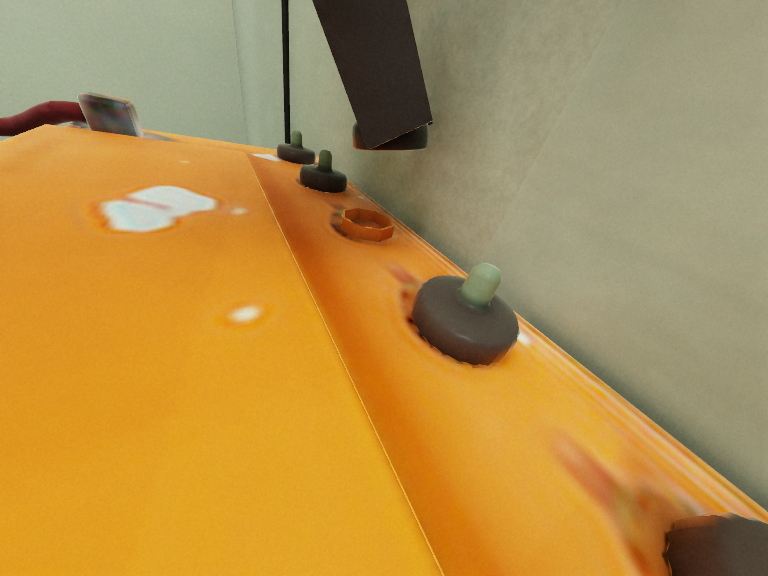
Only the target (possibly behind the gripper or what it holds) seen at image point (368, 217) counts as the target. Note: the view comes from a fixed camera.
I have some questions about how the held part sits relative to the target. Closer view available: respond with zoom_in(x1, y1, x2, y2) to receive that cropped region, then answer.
zoom_in(300, 110, 440, 250)
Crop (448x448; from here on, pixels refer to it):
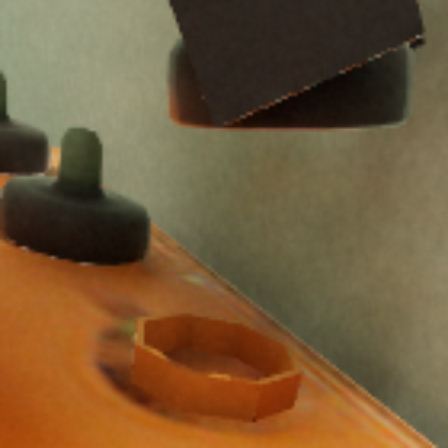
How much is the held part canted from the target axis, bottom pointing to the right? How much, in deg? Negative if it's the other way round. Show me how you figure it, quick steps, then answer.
Bottom at (289, 123)
10 mm back along its center line: (290, 41)
If it were straight, that would be at (306, 43)
The difference has a component of 16.1 px to the left
At about 7.1 px/mm, that's 16.1 / 7.1 = 2.3 mm
Its rear end leans asin(2.3 / 10) = 13° that way, so its bottom points to the right
Answer: 13
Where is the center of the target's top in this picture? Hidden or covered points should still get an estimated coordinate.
(218, 345)
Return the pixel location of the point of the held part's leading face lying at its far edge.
(290, 116)
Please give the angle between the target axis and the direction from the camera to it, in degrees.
70°
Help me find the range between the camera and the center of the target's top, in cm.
13.4 cm
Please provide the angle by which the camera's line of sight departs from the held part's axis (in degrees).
87°
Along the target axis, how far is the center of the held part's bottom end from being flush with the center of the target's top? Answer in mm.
34.4 mm
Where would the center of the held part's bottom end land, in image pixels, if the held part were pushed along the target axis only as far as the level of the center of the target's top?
(242, 343)
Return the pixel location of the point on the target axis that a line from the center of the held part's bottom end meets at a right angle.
(262, 118)
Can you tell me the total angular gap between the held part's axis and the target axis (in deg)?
13°
